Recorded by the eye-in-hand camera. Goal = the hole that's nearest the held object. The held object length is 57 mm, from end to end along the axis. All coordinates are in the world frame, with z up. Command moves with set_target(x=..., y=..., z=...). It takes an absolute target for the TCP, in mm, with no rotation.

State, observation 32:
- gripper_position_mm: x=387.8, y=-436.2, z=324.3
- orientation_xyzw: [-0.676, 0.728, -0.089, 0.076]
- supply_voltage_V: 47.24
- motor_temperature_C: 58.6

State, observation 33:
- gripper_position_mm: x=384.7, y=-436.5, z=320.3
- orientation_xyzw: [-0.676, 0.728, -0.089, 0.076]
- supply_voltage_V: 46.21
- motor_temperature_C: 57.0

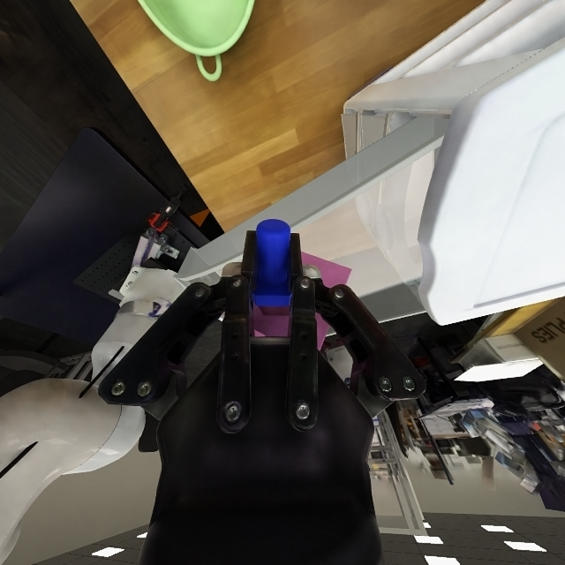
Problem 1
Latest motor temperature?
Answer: 57.0 C
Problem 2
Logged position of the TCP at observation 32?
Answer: x=387.8, y=-436.2, z=324.3
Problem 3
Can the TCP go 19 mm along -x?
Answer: set_target(x=365.7, y=-436.5, z=320.3)
